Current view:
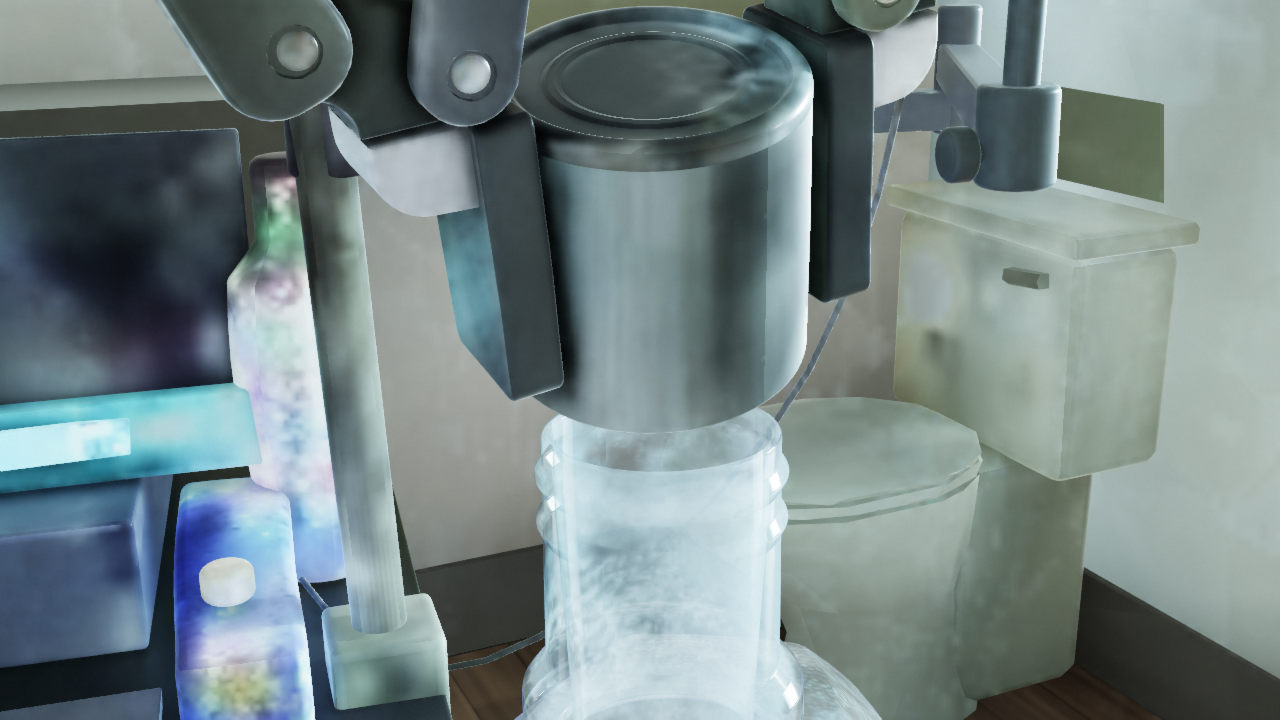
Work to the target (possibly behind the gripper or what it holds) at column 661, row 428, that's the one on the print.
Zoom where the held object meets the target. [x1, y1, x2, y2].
[460, 0, 1090, 630]
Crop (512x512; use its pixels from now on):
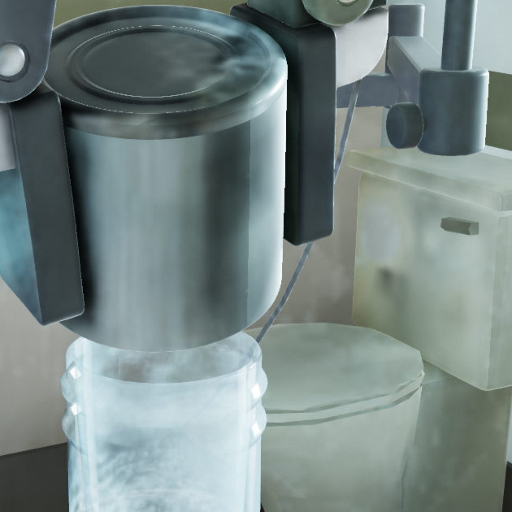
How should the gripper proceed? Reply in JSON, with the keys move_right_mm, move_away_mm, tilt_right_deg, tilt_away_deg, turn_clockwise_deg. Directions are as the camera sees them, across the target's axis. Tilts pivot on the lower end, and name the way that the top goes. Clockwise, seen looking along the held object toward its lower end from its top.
{"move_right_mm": 0.9, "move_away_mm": -2.5, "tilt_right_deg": 0, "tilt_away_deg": 20, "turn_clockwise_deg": 0}
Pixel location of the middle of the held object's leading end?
[158, 274]
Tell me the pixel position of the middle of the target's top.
[163, 348]
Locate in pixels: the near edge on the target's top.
[164, 386]
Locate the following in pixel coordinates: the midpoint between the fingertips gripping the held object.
[164, 264]
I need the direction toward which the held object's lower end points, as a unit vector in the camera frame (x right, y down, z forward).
[0.02, 0.79, 0.62]
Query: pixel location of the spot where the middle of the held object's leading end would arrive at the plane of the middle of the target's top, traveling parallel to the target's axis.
[158, 343]
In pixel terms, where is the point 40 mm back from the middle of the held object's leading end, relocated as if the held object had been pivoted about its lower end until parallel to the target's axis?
[157, 42]
